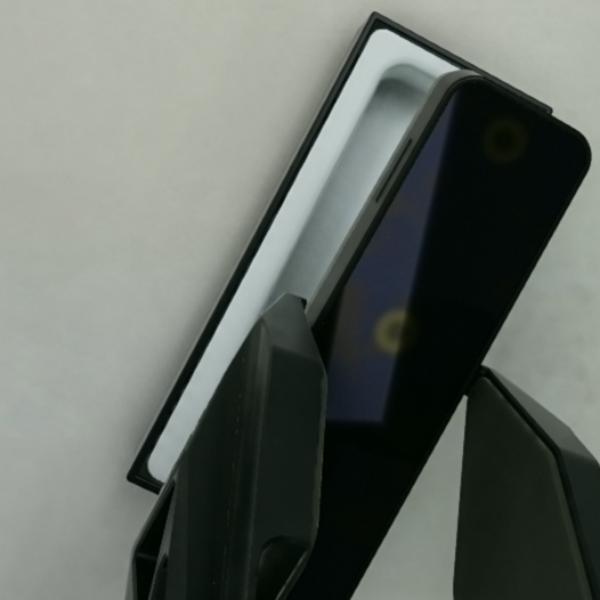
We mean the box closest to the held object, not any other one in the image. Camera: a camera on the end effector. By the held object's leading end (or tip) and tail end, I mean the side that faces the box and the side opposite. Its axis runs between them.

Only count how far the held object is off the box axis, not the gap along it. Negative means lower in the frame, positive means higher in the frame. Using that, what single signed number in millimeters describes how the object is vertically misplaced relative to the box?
-3.7 mm
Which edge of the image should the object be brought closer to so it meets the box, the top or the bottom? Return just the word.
top
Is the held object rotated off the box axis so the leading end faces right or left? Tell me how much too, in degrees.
1° right
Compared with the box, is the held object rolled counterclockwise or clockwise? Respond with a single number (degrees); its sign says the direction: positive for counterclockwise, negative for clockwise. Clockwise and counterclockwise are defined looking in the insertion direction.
0
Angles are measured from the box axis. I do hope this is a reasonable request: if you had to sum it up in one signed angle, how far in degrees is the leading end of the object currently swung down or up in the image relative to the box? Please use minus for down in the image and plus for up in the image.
+15°
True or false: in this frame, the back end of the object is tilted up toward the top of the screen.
False
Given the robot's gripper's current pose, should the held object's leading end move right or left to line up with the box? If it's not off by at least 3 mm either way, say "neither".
neither
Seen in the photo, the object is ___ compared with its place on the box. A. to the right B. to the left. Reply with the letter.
B
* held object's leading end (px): (379, 315)
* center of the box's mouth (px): (358, 277)
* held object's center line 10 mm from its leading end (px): (389, 339)
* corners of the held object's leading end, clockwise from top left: (442, 61), (561, 130), (317, 567), (186, 512)
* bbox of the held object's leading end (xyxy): [186, 61, 561, 567]
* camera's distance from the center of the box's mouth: 19.9 cm
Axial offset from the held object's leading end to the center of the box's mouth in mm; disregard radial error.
Unclear when looking along the axis: probably 27 to 48 mm. A look from the side would help.
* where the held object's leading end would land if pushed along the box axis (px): (350, 296)
